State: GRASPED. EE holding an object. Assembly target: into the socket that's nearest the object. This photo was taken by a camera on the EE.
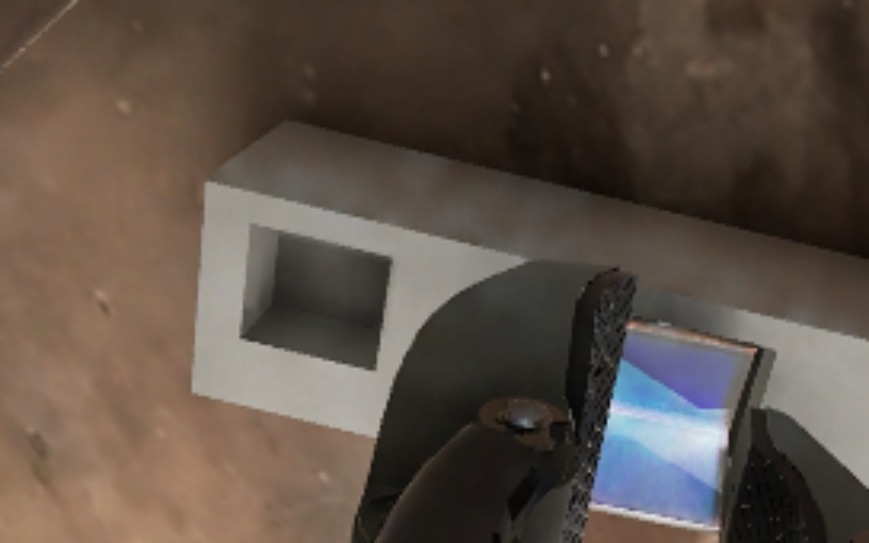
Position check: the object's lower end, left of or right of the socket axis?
Left
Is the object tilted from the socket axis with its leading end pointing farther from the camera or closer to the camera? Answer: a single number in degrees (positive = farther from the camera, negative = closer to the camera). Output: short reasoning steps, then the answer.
If it were straight, the object would be seen about 34° from end-on
It's seen about 43° from end-on
Its rear end leans 43 - 34 = 9° farther from the camera, so its leading end points closer to the camera
Final answer: -9
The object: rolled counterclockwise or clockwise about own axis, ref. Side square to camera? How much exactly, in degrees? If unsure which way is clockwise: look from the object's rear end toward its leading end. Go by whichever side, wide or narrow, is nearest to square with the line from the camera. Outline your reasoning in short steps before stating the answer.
Across its leading end, its midline runs from (606, 363) to (740, 390)
Square to the camera, that would run from (605, 371) to (742, 383)
So it's rolled about 9° clockwise
Final answer: Clockwise, 9°
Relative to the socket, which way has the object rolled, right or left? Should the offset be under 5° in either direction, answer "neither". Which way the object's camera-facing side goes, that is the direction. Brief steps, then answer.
Across its leading end, its midline runs from (606, 363) to (740, 390)
Matched to the socket, that would run from (606, 362) to (740, 391)
So it's rolled about 1° left
Final answer: neither
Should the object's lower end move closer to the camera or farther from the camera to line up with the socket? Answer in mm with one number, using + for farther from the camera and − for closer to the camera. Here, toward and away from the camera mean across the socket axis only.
7.5
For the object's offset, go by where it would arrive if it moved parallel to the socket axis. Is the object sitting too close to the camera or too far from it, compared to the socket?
Too close
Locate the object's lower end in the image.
(673, 377)
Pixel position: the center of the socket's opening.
(689, 390)
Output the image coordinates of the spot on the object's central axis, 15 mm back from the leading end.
(667, 452)
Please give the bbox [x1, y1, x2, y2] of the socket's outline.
[606, 315, 778, 461]
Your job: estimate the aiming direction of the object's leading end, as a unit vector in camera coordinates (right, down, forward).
[0.08, -0.48, 0.87]
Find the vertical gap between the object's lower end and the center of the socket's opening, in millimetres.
8.1 mm
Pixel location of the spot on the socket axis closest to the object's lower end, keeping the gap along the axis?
(687, 420)
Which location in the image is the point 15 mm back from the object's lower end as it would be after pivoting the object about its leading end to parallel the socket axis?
(667, 438)
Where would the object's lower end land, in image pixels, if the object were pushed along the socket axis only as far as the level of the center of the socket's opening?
(676, 348)
